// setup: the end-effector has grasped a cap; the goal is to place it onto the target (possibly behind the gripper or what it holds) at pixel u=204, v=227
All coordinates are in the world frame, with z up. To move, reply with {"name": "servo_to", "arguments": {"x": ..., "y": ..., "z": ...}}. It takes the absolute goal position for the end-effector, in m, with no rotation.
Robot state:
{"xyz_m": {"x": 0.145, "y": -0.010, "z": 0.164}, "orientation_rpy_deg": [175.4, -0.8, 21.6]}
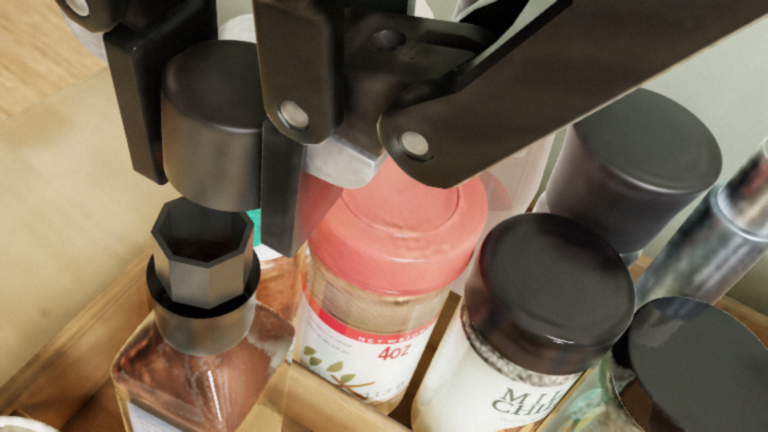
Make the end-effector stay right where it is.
{"name": "servo_to", "arguments": {"x": 0.145, "y": -0.010, "z": 0.164}}
